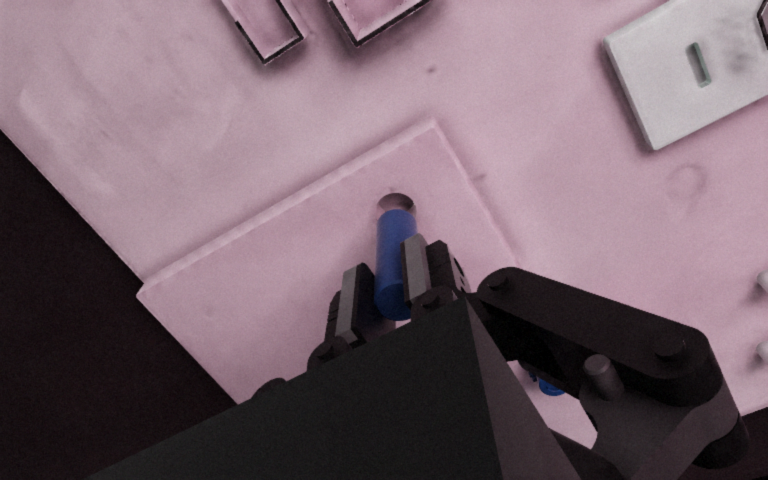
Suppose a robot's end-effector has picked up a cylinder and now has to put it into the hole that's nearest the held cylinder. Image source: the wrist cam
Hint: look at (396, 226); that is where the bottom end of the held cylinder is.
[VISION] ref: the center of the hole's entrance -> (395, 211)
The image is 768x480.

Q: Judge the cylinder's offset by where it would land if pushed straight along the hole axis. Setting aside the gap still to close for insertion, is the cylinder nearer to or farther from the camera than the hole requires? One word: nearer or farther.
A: nearer

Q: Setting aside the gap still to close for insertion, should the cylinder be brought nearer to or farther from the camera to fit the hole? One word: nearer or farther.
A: farther
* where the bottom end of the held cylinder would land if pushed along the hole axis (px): (396, 207)
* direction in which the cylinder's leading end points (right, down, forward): [0.00, -0.49, 0.87]

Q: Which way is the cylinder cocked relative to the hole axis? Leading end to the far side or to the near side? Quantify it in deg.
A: near side, 1°

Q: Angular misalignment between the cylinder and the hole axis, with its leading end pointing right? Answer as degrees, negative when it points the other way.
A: -1
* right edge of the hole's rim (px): (416, 212)
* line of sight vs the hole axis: 26°
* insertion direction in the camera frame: [0.02, -0.48, 0.88]
